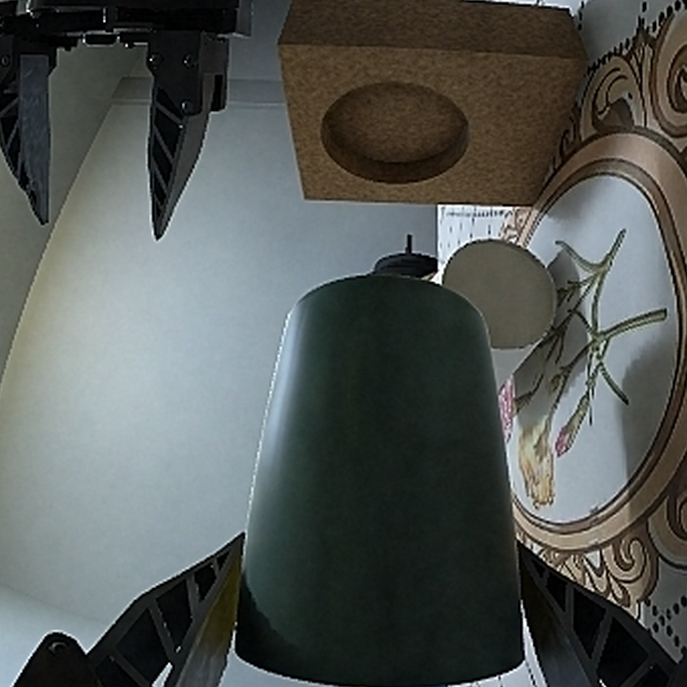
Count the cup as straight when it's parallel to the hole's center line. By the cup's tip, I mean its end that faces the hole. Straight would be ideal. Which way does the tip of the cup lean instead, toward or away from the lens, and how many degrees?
Away from the lens, 5°
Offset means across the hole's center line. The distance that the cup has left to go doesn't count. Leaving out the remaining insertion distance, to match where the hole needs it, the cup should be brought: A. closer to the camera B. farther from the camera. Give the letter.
B
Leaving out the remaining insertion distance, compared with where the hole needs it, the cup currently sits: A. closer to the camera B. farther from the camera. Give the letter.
A
